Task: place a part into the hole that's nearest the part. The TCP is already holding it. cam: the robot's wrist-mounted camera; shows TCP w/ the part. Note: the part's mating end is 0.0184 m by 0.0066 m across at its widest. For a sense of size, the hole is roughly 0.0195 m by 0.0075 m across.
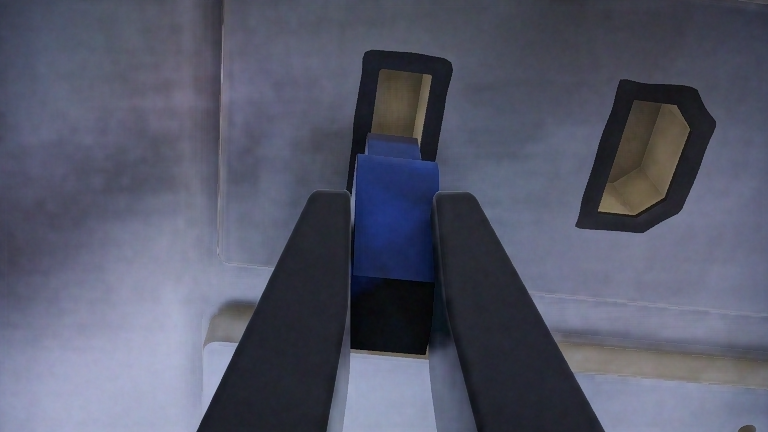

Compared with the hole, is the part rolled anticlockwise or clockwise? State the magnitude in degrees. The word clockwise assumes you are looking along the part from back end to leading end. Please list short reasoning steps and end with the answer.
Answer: Across its leading end, its midline runs from (359, 194) to (407, 199)
Matched to the hole, that would run from (359, 194) to (407, 199)
So it's rolled about 0°
Answer: 0 degrees
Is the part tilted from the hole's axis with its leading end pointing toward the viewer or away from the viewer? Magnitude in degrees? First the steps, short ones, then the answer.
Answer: Leading end at (383, 197)
20 mm back along its center line: (389, 284)
If it were straight, that would be at (388, 282)
The difference has a component of 2.2 px away from the viewer
At about 7.36 px/mm, that's 2.2 / 7.36 = 0.3 mm
Its back end leans asin(0.3 / 20) = 1° that way, so its leading end points toward the viewer
Answer: Toward, 1 degree
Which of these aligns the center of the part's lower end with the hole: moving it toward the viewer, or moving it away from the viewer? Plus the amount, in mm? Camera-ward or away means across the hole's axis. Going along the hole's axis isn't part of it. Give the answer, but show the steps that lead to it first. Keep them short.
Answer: Leading end at (383, 197), hole at (396, 137)
Gap along the axis ≈ 8.3 mm
Pushed straight in, it lands at (382, 170)
Its miss has a component of 31.9 px away from the viewer
Scale that way ≈ 6.32 px/mm
Offset = 31.9 / 6.32 = 5.0 mm
Answer: Toward, 5.0 mm
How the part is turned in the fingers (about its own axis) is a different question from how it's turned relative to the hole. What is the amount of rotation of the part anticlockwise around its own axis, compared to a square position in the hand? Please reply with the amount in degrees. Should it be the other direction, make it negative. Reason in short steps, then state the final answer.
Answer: Across its leading end, its midline runs from (359, 194) to (407, 199)
Square in the fingers, that would run from (359, 196) to (407, 197)
So it's rolled about 6° clockwise
Answer: -6
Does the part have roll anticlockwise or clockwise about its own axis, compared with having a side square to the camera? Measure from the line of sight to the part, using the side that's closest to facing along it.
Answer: Clockwise
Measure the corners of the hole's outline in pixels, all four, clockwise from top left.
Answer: (379, 67), (433, 74), (411, 199), (361, 194)
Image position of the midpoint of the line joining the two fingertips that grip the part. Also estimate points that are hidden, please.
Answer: (381, 214)
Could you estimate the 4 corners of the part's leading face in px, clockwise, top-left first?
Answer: (367, 132), (417, 137), (398, 255), (352, 251)
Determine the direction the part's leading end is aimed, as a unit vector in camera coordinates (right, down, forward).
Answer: [-0.03, -0.51, 0.86]
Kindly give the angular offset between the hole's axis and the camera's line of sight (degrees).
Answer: 24 degrees
